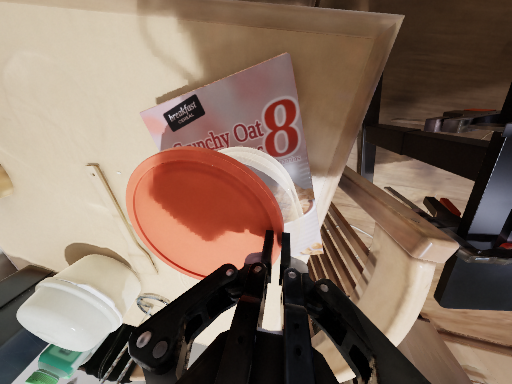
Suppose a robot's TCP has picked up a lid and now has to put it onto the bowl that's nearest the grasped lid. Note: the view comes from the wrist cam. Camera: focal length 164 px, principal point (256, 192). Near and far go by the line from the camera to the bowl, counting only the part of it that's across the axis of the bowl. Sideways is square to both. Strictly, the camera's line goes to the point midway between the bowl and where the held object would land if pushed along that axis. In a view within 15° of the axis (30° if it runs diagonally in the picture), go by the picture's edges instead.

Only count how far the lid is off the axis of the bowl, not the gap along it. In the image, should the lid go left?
No

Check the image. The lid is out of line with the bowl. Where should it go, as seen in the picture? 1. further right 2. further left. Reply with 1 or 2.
1

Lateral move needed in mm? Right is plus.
22.6 mm
